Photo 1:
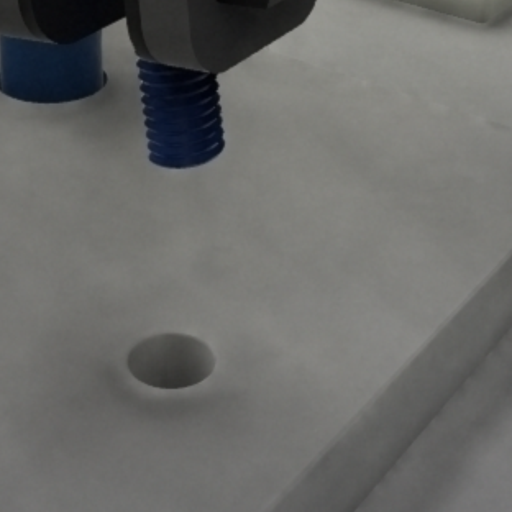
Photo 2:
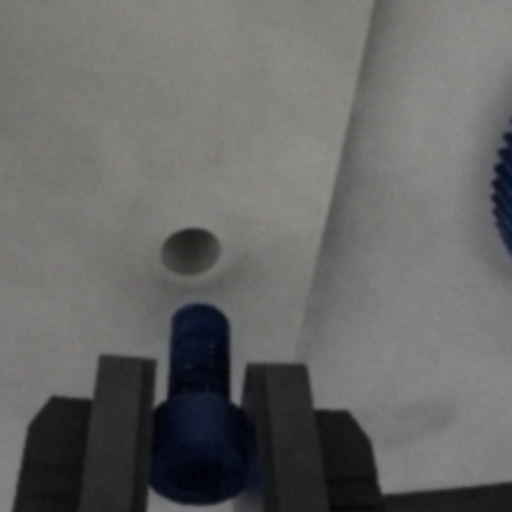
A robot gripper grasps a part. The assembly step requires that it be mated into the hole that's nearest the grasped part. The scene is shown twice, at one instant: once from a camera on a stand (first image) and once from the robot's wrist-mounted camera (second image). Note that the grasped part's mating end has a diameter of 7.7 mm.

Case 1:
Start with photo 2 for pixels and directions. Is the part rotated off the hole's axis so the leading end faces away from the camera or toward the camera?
Away

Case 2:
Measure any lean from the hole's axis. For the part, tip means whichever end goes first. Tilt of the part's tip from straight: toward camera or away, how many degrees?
Away, 1.7°

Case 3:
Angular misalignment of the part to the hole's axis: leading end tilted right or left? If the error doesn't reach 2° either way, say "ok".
Right

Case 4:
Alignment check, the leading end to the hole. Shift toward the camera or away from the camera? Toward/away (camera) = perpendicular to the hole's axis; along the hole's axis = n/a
Away

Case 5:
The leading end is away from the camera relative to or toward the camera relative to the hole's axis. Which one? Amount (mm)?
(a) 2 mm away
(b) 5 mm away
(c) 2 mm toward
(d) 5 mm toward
d
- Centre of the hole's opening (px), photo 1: (171, 358)
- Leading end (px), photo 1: (187, 153)
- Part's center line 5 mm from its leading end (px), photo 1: (181, 108)
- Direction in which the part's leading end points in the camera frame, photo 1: [0.08, 0.93, 0.37]
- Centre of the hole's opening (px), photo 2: (191, 253)
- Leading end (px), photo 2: (200, 323)
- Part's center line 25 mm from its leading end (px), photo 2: (197, 465)
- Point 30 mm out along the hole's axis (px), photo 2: (219, 391)
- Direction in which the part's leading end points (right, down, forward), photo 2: [-0.01, -0.41, 0.91]
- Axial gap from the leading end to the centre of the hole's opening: 22 mm
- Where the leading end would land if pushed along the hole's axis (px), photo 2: (181, 228)
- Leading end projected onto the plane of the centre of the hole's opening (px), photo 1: (184, 329)

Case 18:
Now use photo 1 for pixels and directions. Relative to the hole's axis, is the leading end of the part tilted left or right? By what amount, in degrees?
Right, 7.0°

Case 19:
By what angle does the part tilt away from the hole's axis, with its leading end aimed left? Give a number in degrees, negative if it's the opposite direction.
-7.0
